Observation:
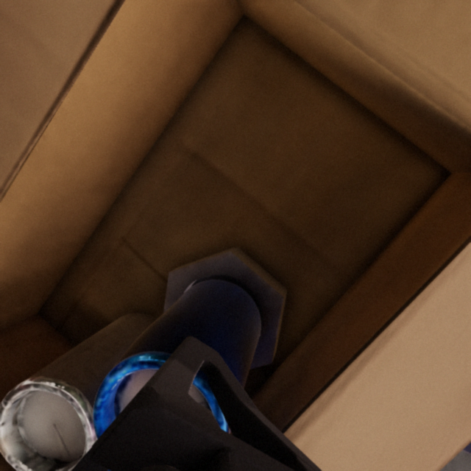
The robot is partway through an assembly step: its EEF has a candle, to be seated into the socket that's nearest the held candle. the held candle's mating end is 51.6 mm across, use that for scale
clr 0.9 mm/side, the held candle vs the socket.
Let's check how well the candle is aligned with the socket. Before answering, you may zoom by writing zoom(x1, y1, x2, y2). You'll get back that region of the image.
zoom(150, 210, 320, 380)
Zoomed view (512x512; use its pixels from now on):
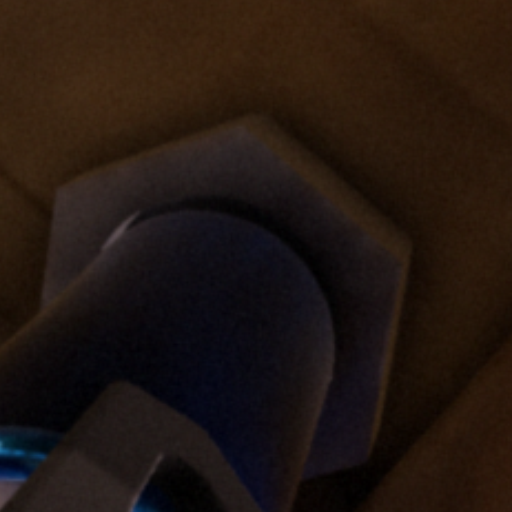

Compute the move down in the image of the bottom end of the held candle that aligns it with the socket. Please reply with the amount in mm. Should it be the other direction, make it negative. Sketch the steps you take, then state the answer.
Leading end at [204, 335], socket at [208, 324]
Gap along the axis ≈ 7.6 mm
Pushed straight in, it lands at [214, 323]
Its miss has a component of 1.7 px up in the image
Scale that way ≈ 4.82 px/mm
Offset = 1.7 / 4.82 = 0.4 mm
=> +0.4

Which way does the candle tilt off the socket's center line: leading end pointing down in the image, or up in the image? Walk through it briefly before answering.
Leading end at [204, 335]
30 mm back along its center line: [170, 394]
If it were straight, that would be at [160, 387]
The difference has a component of 6.7 px down in the image
At about 5.51 px/mm, that's 6.7 / 5.51 = 1.2 mm
Its tail end leans asin(1.2 / 30) = 2° that way, so its leading end points up in the image
=> up

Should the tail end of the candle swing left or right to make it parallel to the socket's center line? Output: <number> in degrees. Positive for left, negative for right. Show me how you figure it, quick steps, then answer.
Leading end at [204, 335]
30 mm back along its center line: [170, 394]
If it were straight, that would be at [160, 387]
The difference has a component of 9.3 px right
At about 5.52 px/mm, that's 9.3 / 5.52 = 1.7 mm
Its tail end leans asin(1.7 / 30) = 3° that way, so its leading end points left
=> +3
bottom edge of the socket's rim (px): [209, 451]
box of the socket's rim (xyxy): [83, 195, 338, 451]
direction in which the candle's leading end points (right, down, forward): [0.16, -0.17, 0.97]
